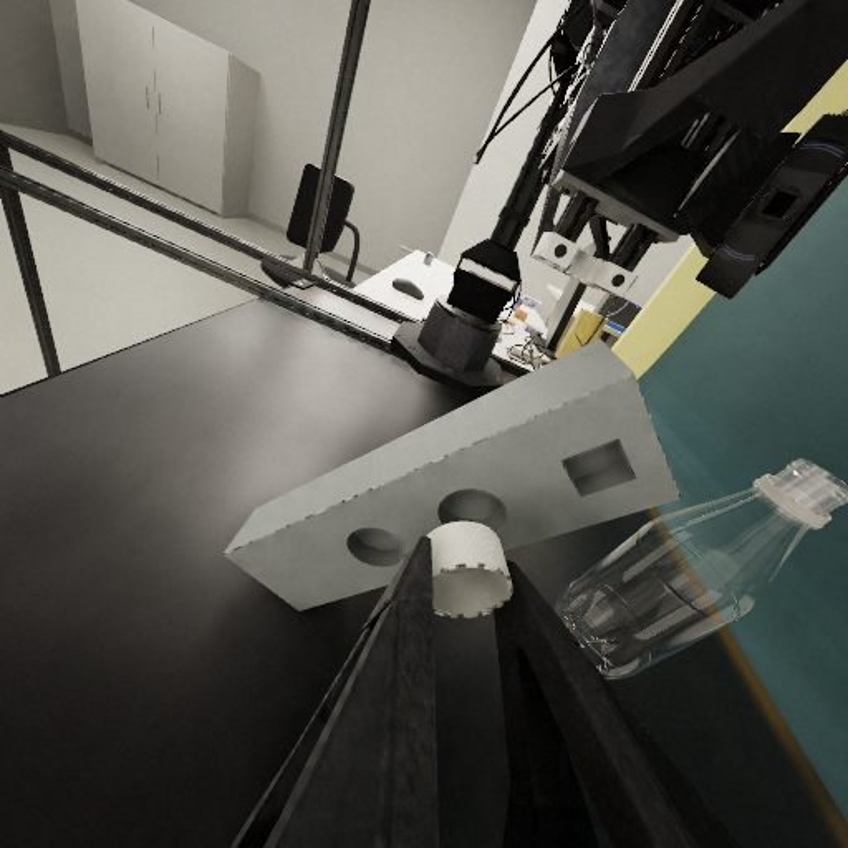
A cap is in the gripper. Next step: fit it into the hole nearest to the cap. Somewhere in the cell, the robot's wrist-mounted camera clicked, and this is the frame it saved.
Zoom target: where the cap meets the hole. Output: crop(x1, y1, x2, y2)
crop(330, 370, 590, 630)
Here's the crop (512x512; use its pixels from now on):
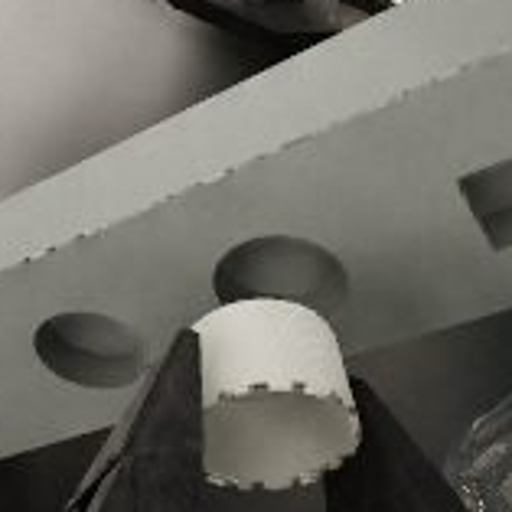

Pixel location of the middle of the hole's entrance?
[280, 285]

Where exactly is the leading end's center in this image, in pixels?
[256, 349]

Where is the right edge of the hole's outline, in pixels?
[348, 288]

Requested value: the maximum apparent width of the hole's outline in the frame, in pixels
135 px

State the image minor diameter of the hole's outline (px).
94 px

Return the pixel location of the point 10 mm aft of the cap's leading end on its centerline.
[263, 397]

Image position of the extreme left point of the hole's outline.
[213, 282]

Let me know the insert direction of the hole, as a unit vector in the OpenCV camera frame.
[0.12, -0.53, 0.84]

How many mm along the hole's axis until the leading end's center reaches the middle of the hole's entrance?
25.6 mm

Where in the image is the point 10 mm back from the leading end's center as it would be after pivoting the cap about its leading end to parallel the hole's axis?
[255, 396]

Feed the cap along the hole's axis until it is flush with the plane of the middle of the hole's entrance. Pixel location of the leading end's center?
[259, 252]

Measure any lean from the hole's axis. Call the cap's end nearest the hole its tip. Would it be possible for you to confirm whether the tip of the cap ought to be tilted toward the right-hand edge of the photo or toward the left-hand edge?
It ought to be tilted toward the right-hand edge.

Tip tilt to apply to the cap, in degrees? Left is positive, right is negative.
-9°

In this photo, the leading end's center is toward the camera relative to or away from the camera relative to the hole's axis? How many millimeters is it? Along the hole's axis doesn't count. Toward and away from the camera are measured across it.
toward, 10.1 mm

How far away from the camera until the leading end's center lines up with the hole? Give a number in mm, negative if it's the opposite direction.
+10.1

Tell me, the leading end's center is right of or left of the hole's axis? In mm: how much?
left, 4.6 mm
